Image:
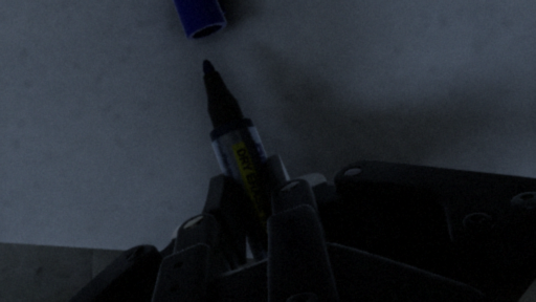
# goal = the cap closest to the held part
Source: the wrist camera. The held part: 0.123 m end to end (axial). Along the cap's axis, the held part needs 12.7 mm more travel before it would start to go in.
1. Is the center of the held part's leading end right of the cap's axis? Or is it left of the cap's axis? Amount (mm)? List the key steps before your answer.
Leading end at (205, 59), cap at (207, 31)
Gap along the axis ≈ 12.7 mm
Pushed straight in, it lands at (193, 30)
Its miss has a component of 12.5 px left
Scale that way ≈ 2.39 px/mm
Offset = 12.5 / 2.39 = 5.2 mm
=> Left, 5.2 mm
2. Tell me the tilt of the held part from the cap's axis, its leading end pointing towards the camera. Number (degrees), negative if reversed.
-13
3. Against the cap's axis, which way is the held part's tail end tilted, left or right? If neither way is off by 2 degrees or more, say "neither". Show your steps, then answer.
Leading end at (205, 59)
50 mm back along its center line: (248, 173)
If it were straight, that would be at (251, 172)
The difference has a component of 2.4 px left
At about 2.49 px/mm, that's 2.4 / 2.49 = 1.0 mm
Its tail end leans asin(1.0 / 50) = 1° that way, so its leading end points right
=> neither
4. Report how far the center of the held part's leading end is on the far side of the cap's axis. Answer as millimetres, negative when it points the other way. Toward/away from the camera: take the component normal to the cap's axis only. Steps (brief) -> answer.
Leading end at (205, 59), cap at (207, 31)
Gap along the axis ≈ 12.7 mm
Pushed straight in, it lands at (193, 30)
Its miss has a component of 6.0 px closer to the camera
Scale that way ≈ 0.61 px/mm
Offset = 6.0 / 0.61 = 9.8 mm
=> -9.8
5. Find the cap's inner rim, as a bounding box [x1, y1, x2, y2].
[192, 24, 221, 38]
